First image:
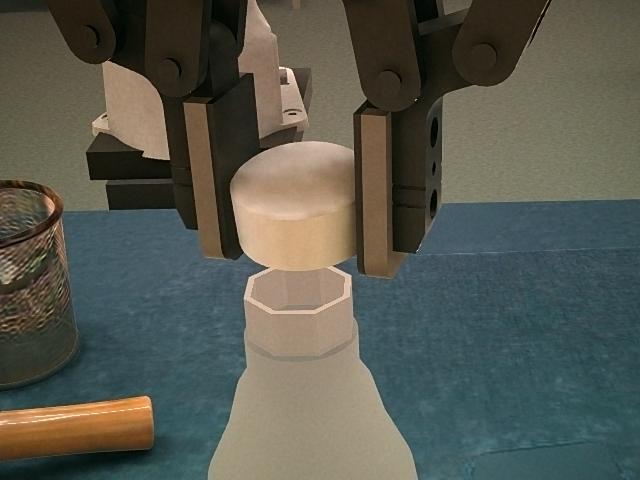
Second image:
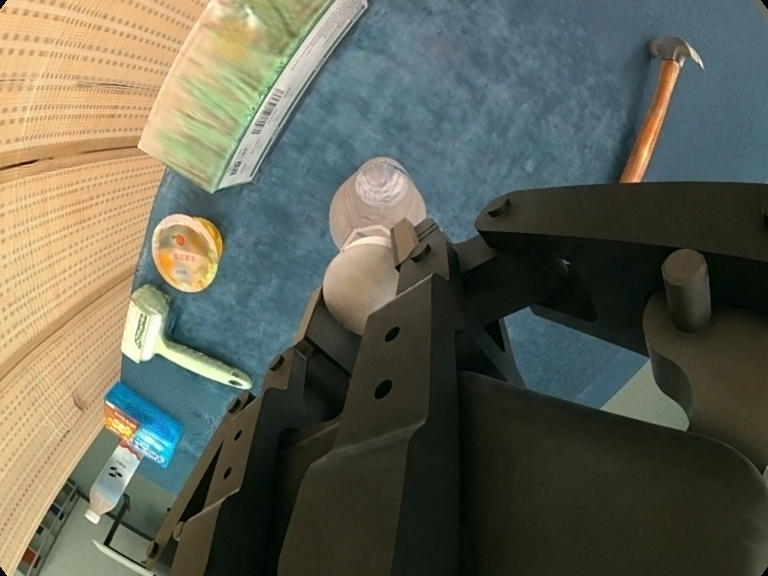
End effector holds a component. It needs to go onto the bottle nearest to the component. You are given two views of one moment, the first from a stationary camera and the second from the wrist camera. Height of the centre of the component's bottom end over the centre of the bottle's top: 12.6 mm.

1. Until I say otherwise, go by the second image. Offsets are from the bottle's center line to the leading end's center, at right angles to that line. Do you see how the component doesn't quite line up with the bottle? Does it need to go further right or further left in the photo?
It needs to go further left.

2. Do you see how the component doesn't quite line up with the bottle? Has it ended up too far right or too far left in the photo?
It's ended up too far right.

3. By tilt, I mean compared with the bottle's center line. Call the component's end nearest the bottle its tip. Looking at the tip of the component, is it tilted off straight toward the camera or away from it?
Away

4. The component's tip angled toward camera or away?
away

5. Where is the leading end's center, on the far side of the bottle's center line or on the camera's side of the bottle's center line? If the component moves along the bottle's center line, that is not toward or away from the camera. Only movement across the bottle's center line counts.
far side

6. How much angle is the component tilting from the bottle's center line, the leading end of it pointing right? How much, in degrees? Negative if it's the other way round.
+7

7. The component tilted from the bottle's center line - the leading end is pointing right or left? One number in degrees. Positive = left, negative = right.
-7
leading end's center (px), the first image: (307,228)
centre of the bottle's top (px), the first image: (298,286)
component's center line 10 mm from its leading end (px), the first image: (302,191)
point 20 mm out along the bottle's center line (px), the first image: (292,205)
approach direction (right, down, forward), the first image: [0.06, 0.89, 0.45]
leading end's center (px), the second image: (376,279)
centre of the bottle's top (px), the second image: (373,256)
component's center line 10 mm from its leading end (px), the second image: (372,289)
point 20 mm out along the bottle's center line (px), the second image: (370,277)
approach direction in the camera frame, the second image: [0.01, -0.43, 0.90]
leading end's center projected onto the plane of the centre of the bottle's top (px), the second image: (377,266)
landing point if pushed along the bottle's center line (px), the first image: (310,278)

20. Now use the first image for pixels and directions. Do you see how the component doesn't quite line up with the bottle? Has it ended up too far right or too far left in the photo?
It's ended up too far right.

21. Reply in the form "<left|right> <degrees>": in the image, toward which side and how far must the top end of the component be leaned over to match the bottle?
right 3

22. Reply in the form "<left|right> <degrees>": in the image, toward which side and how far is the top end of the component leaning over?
left 3
